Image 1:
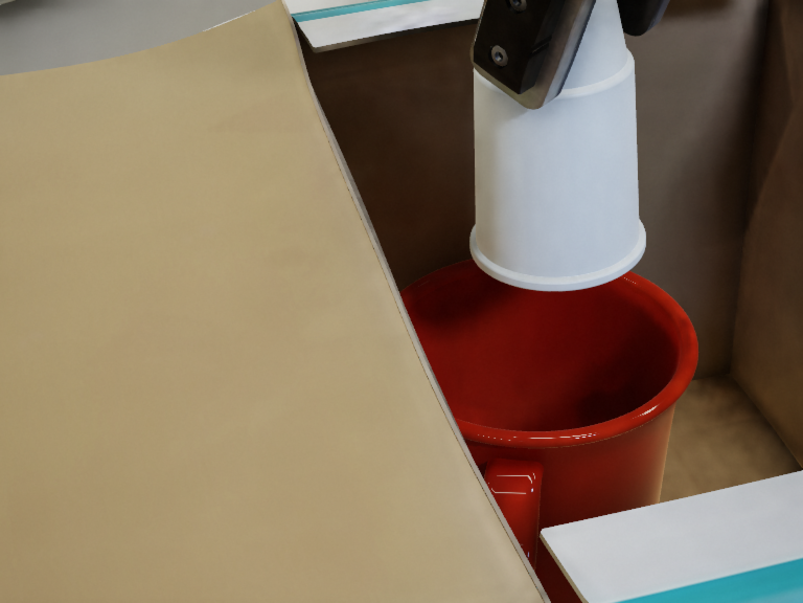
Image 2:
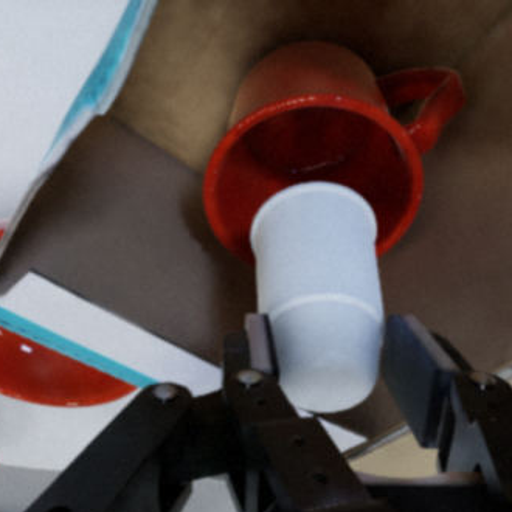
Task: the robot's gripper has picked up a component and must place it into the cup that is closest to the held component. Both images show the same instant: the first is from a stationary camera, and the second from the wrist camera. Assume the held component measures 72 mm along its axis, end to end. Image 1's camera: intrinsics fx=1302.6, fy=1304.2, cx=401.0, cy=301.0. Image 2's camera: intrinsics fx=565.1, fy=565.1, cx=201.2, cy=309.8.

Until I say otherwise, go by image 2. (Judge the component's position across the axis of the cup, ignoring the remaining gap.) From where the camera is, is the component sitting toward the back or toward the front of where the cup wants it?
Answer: front
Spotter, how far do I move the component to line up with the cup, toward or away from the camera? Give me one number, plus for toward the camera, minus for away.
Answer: -7 mm
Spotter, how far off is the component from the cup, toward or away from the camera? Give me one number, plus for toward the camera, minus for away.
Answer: +7 mm
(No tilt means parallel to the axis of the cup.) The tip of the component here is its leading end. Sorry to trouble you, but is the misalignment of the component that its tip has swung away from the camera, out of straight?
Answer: No
